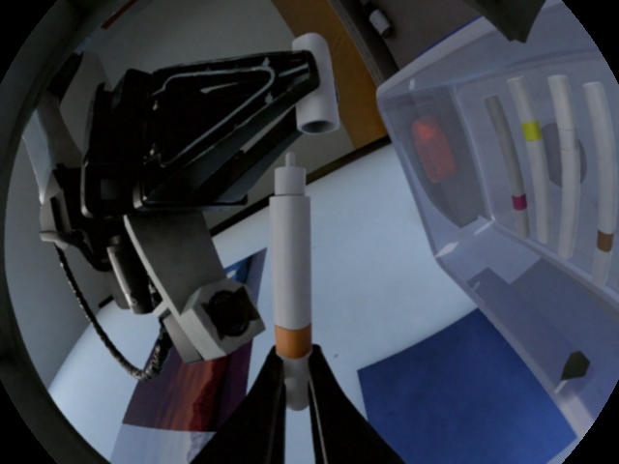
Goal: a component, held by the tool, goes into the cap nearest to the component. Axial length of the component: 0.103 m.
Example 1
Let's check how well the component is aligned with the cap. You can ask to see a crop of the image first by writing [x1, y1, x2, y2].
[200, 80, 370, 250]
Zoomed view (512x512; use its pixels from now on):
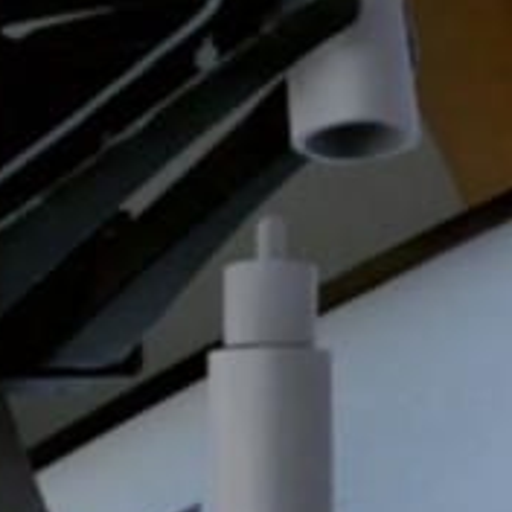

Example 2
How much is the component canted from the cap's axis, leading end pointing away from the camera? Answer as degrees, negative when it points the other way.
0

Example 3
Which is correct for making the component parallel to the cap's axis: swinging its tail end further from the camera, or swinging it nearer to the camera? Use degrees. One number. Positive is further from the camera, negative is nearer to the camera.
0

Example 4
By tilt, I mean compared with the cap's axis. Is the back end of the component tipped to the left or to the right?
left

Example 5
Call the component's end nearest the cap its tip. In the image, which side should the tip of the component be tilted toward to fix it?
Left

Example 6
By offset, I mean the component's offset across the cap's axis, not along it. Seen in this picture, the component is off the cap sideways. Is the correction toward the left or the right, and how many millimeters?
Toward the right, 10 mm

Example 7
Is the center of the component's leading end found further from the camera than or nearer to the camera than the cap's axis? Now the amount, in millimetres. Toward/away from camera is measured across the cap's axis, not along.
further, 6 mm

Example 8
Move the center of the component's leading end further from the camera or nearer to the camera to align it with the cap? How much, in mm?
nearer, 6 mm
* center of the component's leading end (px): [270, 215]
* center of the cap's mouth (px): [356, 141]
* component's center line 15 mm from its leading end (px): [271, 345]
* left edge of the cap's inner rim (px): [304, 145]
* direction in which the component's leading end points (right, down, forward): [-0.01, -1.00, -0.08]

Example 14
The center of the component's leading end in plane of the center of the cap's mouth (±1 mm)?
no
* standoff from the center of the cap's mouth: 6 mm
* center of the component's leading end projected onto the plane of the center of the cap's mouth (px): [267, 168]
